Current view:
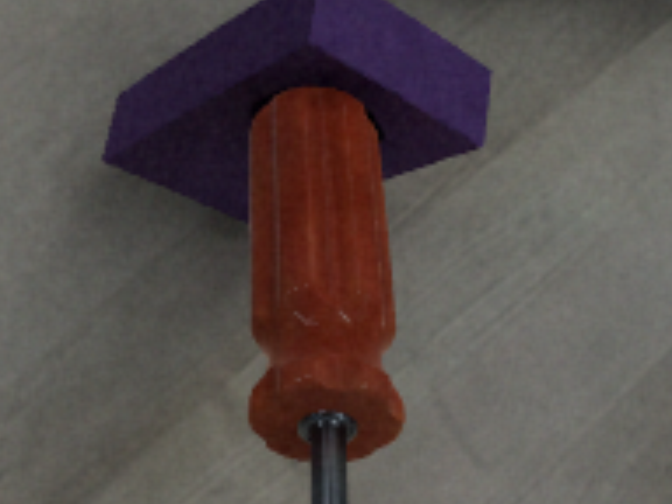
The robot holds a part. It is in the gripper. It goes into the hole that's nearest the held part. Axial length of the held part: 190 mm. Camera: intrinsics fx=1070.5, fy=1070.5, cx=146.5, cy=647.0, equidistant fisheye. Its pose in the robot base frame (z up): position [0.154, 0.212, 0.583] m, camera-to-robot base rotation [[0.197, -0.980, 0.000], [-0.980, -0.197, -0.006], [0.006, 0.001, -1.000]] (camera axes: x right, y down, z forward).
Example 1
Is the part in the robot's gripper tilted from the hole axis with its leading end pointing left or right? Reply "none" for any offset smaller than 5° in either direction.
left
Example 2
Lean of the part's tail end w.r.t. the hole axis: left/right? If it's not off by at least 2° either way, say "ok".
right
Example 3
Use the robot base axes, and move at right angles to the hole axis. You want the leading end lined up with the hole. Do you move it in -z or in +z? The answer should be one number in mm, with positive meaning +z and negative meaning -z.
-7.7
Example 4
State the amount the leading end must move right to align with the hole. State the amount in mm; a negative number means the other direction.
+1.0
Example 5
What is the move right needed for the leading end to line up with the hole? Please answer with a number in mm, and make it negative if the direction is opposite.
+1.0
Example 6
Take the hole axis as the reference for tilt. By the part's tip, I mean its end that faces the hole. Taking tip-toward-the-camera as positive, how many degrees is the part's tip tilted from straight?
-19 degrees
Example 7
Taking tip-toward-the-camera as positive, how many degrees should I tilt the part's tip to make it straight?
19 degrees
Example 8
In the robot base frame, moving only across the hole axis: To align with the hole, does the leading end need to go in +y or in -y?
-y
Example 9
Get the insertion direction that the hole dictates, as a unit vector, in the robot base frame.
[1.00, 0.00, 0.00]
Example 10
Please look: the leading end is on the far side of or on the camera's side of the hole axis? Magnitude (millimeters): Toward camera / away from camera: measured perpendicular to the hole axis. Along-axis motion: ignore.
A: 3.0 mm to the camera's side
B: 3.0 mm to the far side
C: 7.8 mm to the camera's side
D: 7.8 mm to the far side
C
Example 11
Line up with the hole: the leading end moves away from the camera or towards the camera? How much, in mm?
7.8 mm away
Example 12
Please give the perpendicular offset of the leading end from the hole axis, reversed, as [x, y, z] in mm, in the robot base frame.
[0.0, -1.5, -7.7]
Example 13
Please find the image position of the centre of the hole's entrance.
[317, 124]
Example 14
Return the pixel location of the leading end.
[313, 122]
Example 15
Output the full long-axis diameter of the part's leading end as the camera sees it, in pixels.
111
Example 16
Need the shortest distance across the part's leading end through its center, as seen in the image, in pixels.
79
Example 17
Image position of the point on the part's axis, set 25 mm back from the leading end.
[317, 197]
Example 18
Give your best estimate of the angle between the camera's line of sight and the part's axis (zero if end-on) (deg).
42
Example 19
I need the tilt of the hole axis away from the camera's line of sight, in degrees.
61
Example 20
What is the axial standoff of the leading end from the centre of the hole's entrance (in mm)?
4.2
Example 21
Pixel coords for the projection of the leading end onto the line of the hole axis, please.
[314, 138]
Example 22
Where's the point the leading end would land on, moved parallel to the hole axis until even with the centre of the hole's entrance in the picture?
[315, 108]
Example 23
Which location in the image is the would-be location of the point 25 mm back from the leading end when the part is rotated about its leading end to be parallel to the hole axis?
[296, 215]
